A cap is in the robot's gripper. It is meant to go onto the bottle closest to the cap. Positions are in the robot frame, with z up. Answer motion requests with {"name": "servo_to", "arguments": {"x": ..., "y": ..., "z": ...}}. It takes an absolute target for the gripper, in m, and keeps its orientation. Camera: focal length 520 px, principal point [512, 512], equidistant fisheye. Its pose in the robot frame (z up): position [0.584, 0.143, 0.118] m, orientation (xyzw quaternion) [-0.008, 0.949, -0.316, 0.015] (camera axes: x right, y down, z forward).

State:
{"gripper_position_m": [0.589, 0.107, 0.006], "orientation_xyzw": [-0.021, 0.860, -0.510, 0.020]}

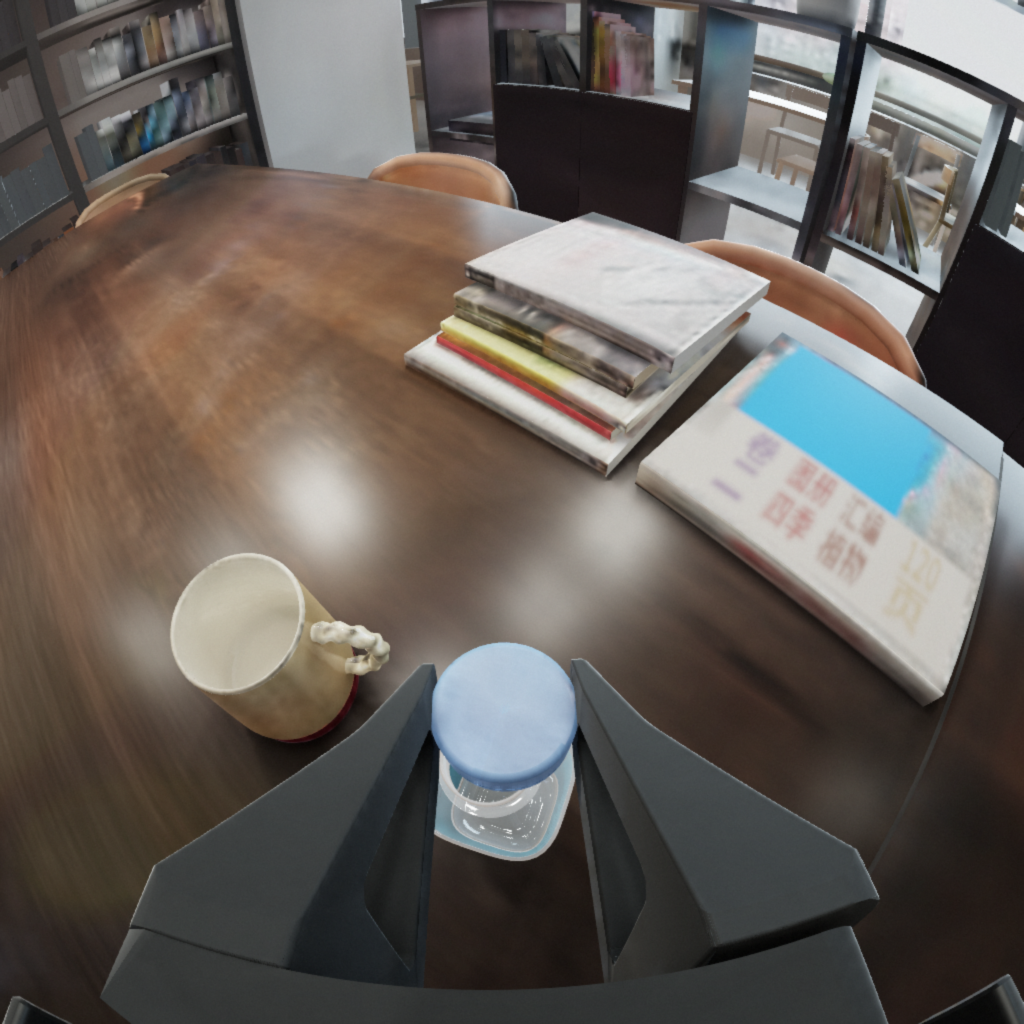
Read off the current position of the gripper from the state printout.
[0.589, 0.107, 0.006]
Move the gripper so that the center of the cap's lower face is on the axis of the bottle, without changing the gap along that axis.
{"name": "servo_to", "arguments": {"x": 0.595, "y": 0.110, "z": 0.006}}
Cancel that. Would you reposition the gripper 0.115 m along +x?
{"name": "servo_to", "arguments": {"x": 0.704, "y": 0.107, "z": 0.006}}
